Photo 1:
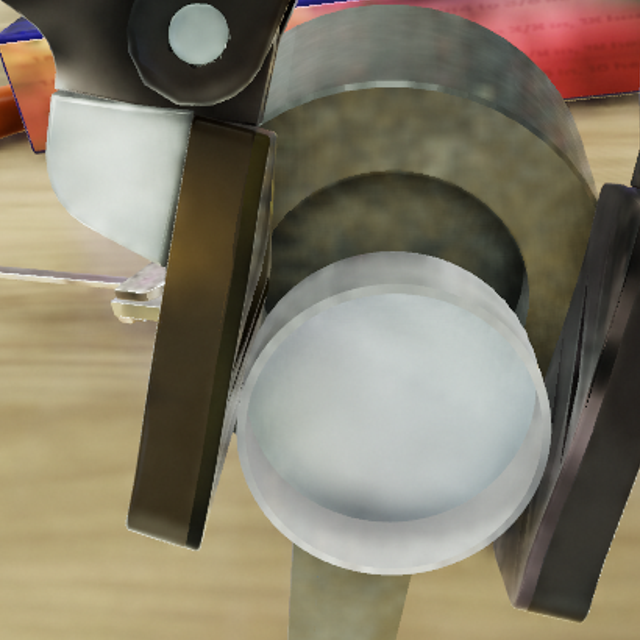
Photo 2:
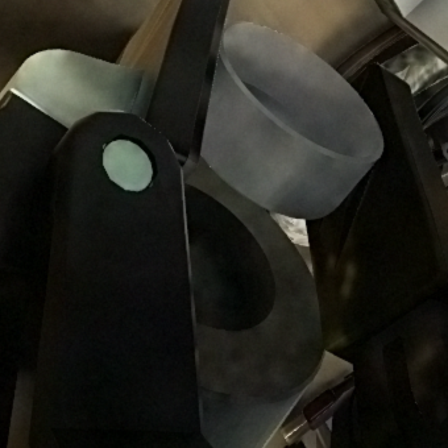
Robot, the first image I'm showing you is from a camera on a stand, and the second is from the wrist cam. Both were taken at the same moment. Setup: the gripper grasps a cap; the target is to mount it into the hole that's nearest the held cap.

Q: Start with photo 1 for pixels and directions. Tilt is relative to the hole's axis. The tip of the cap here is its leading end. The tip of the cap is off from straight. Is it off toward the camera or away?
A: away

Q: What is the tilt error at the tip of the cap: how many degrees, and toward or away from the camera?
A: 7.3° away from the camera

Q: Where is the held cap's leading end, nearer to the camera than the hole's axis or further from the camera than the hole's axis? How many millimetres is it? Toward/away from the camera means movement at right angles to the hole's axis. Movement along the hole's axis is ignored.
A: 0.2 mm further

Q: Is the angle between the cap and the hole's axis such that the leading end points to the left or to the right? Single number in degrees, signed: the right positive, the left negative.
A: -1.1

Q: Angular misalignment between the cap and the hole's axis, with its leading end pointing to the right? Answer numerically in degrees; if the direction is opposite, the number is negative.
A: -1.1
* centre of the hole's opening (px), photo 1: (391, 299)
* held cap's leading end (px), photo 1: (391, 387)
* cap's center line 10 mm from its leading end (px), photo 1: (393, 428)
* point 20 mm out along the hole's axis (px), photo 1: (392, 392)
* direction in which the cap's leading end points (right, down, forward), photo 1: [-0.04, -0.33, 0.94]
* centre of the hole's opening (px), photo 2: (193, 243)
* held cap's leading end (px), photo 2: (257, 143)
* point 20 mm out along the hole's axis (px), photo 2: (262, 136)
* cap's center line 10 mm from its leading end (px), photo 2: (296, 92)
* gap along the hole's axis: 18.6 mm
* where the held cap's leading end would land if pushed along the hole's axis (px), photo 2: (193, 242)
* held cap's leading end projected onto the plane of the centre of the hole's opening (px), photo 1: (389, 301)

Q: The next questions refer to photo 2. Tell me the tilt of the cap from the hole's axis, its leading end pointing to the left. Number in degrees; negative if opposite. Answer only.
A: 3.8

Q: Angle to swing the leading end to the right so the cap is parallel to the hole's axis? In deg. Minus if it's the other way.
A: 3.8
